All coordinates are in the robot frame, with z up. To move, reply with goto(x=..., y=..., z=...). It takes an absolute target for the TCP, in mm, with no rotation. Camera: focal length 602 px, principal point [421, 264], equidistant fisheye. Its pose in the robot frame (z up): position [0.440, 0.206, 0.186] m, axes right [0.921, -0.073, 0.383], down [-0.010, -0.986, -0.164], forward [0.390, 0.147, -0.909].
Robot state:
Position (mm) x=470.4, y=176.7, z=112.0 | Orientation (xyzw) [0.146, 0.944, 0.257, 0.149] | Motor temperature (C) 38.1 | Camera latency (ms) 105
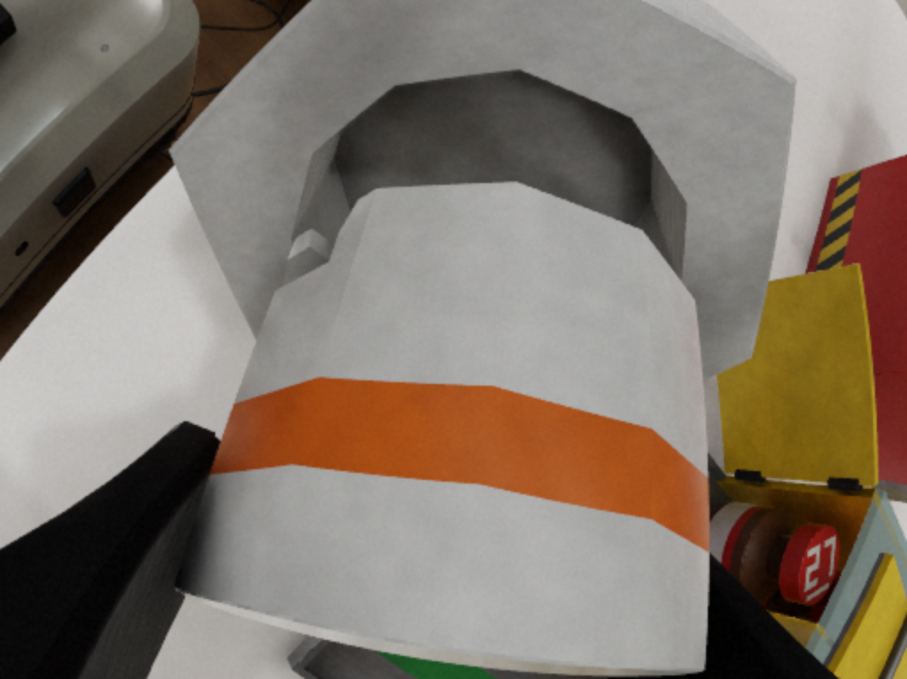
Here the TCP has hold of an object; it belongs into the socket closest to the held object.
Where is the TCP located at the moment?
x=470.4, y=176.7, z=112.0
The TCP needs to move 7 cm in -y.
goto(x=470.4, y=106.7, z=112.0)
